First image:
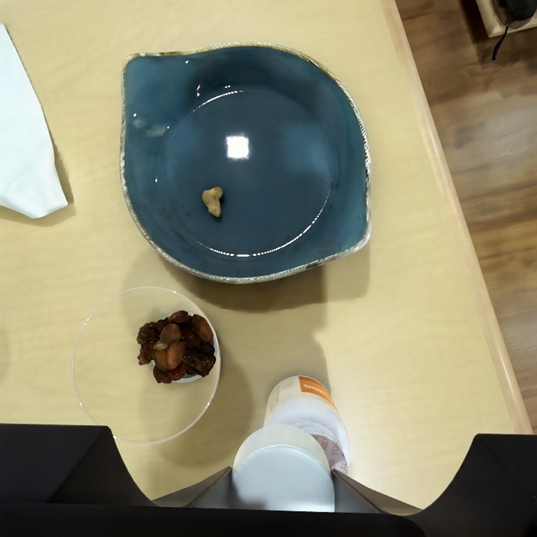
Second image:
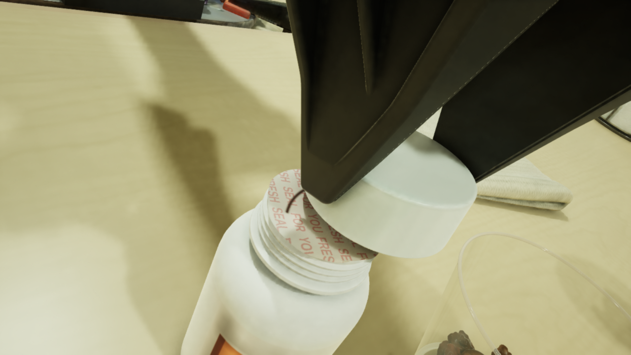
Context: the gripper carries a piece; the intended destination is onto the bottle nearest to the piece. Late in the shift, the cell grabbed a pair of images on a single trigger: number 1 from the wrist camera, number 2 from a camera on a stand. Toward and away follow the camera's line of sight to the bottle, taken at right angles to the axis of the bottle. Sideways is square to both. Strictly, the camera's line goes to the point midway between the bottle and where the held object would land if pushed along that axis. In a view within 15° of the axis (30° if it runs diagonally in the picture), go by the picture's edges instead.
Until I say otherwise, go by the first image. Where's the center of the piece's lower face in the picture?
(281, 472)
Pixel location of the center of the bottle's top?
(308, 472)
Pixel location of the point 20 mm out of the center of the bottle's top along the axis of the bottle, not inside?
(312, 499)
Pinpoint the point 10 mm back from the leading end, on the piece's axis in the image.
(281, 487)
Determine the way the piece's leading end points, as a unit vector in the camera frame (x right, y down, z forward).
[0.03, 0.02, 1.00]
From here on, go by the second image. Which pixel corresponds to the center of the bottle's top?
(329, 211)
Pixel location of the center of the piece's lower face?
(376, 202)
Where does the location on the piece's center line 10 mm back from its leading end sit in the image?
(390, 174)
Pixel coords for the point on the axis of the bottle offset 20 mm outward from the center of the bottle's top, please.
(360, 157)
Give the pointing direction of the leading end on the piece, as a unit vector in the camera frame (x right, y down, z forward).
[-0.31, 0.80, 0.52]
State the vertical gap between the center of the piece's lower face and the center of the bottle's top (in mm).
6
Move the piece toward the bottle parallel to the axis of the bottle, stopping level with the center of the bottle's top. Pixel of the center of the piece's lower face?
(368, 215)
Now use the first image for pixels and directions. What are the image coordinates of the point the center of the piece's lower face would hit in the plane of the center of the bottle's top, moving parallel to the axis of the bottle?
(281, 465)
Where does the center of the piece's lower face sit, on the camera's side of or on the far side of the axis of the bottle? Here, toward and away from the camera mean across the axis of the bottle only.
camera's side
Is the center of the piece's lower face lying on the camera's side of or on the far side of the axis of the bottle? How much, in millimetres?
3 mm to the camera's side
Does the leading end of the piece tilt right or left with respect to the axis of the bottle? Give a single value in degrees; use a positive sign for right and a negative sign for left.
-1
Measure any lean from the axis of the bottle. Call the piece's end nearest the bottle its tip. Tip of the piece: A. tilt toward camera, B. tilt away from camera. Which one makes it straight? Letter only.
B
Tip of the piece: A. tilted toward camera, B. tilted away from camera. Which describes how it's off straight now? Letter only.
A
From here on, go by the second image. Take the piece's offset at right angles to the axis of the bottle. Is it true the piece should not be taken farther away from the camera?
Yes
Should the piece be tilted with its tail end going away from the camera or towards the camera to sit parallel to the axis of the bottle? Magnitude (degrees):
2 degrees towards
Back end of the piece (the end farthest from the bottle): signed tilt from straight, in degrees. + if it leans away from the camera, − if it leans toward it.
2°
